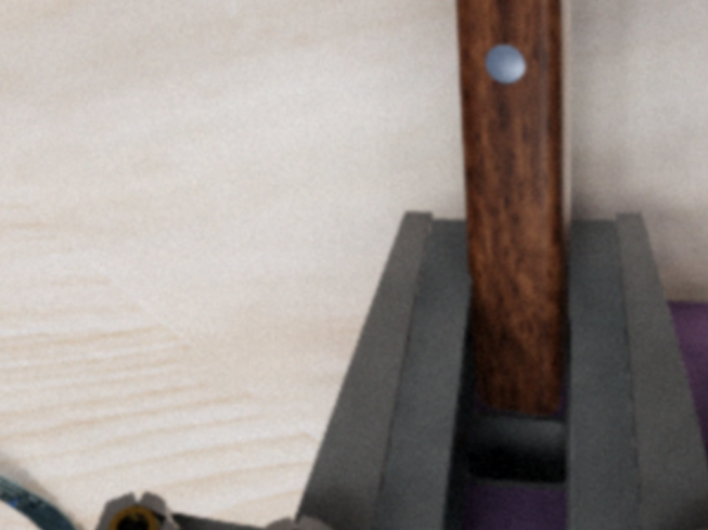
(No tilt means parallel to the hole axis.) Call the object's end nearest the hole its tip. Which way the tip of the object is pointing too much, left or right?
It points too much to the right.

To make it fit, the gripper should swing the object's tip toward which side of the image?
Left

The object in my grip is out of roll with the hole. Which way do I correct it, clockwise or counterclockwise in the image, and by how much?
Counterclockwise, by 11.3°.

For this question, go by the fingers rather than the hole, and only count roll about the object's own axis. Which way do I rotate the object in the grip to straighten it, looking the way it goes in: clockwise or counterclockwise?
counterclockwise

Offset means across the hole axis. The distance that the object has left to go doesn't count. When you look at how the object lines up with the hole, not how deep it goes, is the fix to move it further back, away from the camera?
No

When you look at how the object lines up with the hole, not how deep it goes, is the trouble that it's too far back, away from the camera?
Yes
